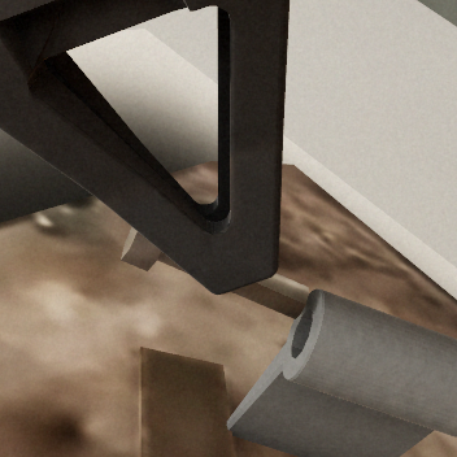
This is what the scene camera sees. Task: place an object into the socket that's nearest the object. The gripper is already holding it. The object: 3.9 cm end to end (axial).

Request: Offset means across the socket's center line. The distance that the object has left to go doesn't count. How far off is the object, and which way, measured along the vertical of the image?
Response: 6.2 mm toward the top
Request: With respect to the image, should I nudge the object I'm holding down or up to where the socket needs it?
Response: down
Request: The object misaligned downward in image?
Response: No
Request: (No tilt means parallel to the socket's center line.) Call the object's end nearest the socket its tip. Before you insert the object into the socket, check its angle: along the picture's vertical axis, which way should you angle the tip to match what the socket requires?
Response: Up
